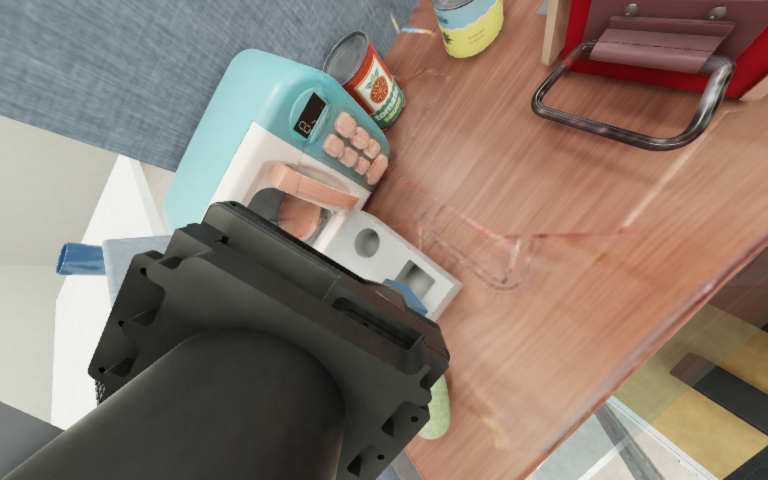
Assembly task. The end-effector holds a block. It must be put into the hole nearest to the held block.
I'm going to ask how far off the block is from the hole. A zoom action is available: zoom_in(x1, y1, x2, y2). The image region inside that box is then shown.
zoom_in(330, 220, 530, 420)
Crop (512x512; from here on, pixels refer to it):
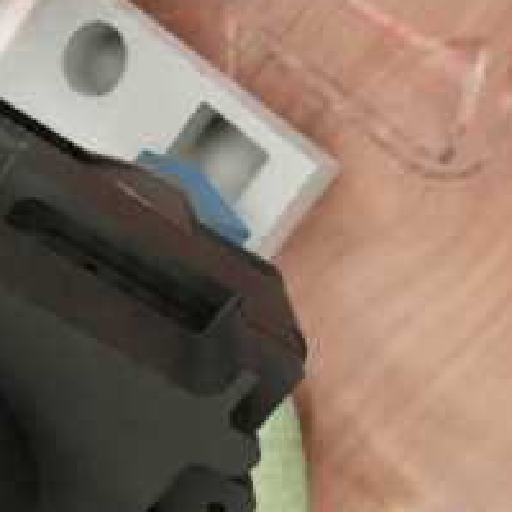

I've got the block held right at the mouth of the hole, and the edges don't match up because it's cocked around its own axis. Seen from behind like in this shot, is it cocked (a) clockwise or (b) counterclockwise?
a

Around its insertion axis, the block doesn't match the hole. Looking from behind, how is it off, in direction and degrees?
Clockwise by 5°

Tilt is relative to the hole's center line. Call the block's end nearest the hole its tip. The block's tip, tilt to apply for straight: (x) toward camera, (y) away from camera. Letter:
y

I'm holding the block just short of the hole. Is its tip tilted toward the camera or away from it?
Toward the camera.

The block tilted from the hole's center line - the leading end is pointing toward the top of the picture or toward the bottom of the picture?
down

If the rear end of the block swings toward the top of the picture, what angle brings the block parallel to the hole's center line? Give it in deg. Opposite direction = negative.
-11
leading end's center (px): (194, 231)
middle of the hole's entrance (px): (210, 161)
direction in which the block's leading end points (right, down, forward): [0.62, 0.31, 0.72]
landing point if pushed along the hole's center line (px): (209, 227)
